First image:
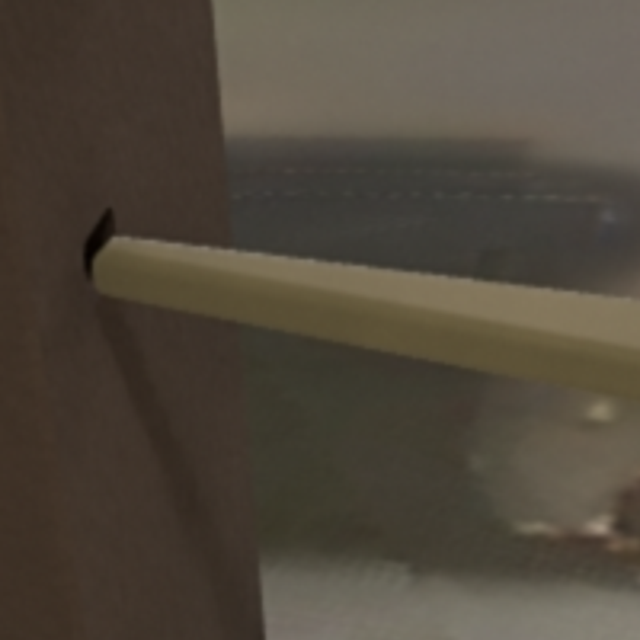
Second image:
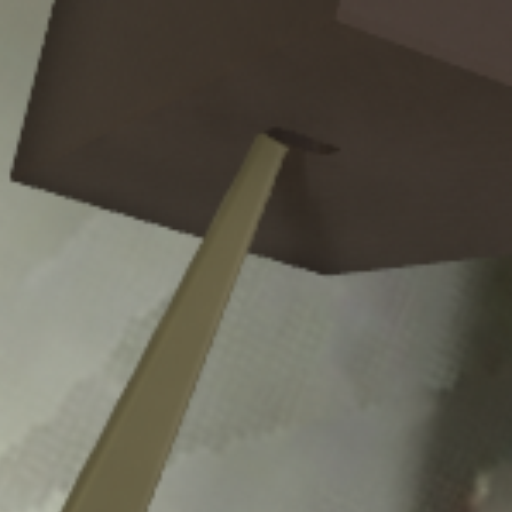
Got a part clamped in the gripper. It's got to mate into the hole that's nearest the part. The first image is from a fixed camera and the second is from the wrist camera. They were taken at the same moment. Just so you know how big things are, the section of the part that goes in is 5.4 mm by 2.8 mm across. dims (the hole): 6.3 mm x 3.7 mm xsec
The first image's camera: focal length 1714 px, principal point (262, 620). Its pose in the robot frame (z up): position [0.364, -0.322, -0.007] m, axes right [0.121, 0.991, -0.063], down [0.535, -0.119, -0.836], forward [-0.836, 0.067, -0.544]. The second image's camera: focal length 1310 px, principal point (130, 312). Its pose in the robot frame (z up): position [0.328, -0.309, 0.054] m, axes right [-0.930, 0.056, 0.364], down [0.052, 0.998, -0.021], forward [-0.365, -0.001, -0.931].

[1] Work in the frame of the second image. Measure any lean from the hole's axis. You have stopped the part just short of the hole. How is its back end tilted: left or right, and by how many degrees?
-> Left, 11.2°
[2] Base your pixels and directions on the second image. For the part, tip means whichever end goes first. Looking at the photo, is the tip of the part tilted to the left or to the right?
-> To the right.
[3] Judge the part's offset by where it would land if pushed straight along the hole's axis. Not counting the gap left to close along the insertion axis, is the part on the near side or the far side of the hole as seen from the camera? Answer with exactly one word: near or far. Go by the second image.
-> near
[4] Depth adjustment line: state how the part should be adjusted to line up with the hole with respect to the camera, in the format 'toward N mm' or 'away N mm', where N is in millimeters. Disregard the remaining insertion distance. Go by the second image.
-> away 2 mm
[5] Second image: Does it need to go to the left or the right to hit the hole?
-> right
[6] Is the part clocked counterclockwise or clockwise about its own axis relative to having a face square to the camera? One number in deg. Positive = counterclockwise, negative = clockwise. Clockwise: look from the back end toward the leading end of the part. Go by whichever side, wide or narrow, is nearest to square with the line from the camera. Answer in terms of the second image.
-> -15.0
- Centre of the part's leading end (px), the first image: (103, 264)
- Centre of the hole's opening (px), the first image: (101, 256)
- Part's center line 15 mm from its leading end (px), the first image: (374, 308)
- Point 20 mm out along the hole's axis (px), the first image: (471, 259)
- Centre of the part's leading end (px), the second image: (272, 141)
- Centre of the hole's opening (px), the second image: (300, 141)
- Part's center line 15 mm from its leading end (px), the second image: (196, 308)
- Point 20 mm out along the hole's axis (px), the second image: (247, 378)
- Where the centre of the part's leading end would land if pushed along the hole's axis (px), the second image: (275, 130)
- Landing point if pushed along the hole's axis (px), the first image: (86, 264)
